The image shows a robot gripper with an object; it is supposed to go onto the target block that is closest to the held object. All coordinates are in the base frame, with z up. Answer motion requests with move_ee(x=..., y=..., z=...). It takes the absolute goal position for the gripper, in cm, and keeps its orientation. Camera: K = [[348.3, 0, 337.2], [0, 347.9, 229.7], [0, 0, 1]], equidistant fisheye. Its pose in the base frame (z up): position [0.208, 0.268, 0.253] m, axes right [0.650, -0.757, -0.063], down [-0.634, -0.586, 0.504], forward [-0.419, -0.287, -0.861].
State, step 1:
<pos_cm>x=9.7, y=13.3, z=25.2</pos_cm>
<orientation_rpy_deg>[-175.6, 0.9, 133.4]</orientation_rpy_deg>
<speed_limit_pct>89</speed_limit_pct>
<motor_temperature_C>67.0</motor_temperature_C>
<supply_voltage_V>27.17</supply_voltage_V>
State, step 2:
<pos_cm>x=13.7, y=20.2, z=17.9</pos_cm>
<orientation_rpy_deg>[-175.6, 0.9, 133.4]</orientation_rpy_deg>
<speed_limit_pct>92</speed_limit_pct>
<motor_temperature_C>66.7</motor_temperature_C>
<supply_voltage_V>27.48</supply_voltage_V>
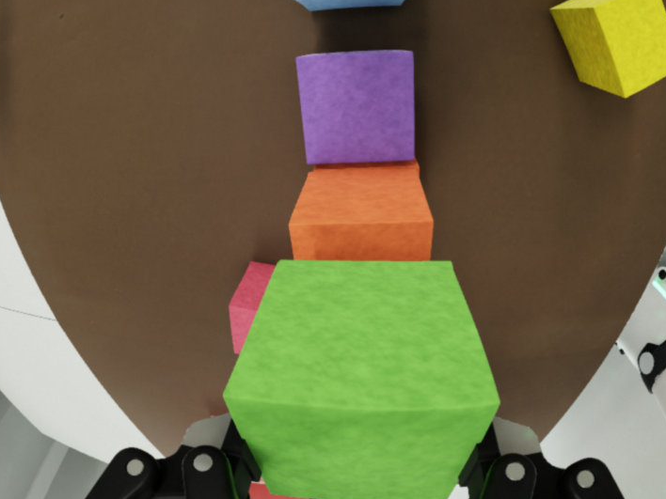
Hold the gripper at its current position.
move_ee(x=13.7, y=20.2, z=17.9)
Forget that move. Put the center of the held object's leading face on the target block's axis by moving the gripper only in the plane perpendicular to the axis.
move_ee(x=13.6, y=20.3, z=17.9)
